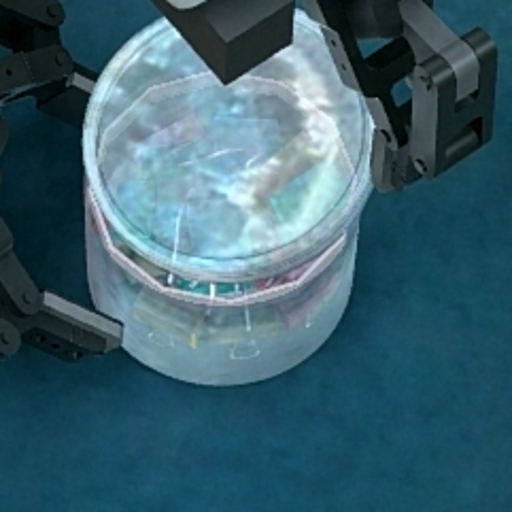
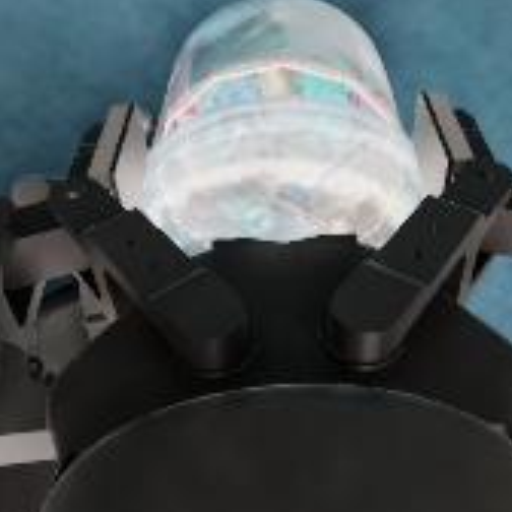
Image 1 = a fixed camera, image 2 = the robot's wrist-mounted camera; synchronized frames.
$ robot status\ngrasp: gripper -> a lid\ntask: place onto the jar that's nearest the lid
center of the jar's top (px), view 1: (222, 183)
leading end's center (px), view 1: (234, 145)
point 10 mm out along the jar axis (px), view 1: (223, 169)
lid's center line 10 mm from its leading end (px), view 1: (230, 134)
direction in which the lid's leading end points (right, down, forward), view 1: [0.13, 0.39, 0.91]
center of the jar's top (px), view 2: (280, 178)
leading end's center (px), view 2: (282, 210)
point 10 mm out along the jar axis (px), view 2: (280, 194)
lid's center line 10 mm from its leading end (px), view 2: (284, 233)
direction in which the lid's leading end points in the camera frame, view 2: [-0.05, -0.77, 0.63]
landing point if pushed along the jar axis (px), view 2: (281, 170)
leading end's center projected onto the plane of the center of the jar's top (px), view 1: (232, 179)
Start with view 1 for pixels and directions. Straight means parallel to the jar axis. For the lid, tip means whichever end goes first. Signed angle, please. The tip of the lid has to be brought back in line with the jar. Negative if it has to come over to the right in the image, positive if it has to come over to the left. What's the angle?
8°
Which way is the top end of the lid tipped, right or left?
It's tipped left.
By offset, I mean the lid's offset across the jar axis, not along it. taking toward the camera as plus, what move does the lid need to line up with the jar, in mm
+2 mm
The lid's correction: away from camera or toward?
Toward the camera.
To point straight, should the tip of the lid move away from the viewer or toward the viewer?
toward
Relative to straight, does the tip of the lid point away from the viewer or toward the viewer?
away
